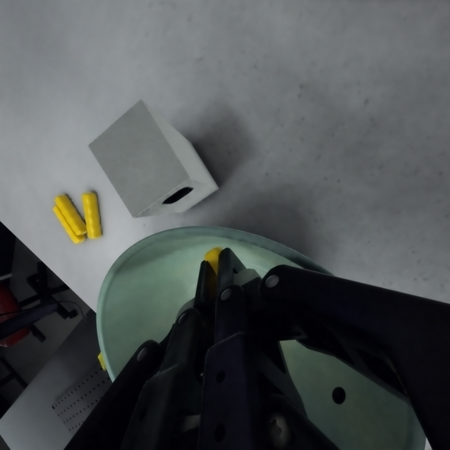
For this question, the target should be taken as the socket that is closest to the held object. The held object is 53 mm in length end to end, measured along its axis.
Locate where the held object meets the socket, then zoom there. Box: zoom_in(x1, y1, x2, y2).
zoom_in(120, 150, 230, 260)
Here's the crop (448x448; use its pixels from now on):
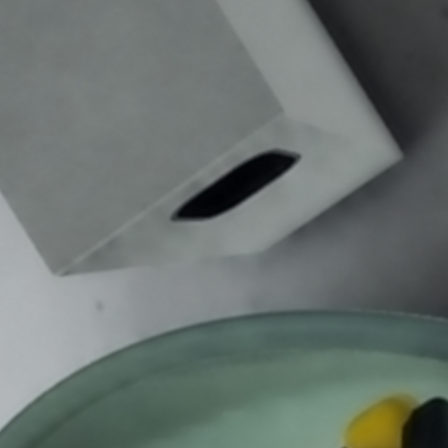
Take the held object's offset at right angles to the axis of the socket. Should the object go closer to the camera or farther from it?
Closer
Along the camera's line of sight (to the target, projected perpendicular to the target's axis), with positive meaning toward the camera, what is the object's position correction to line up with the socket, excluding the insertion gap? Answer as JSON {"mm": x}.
{"mm": 2.3}
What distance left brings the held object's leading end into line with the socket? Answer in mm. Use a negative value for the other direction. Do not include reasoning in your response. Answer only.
-0.5
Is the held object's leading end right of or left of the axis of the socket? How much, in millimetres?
0.5 mm left
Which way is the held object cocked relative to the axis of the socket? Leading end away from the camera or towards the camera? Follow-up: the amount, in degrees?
7° away
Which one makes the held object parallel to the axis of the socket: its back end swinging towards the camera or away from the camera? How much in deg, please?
7° away
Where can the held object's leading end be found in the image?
(371, 406)
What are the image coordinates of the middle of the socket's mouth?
(238, 187)
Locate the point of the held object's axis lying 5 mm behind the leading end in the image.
(390, 434)
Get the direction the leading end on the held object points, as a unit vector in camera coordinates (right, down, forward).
[-0.56, -0.82, 0.11]
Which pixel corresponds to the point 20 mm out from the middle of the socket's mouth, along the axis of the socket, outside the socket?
(310, 302)
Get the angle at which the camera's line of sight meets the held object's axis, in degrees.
88
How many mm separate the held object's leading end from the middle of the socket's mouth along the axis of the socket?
37.9 mm
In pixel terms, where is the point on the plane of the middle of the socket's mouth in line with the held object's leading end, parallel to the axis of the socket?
(237, 191)
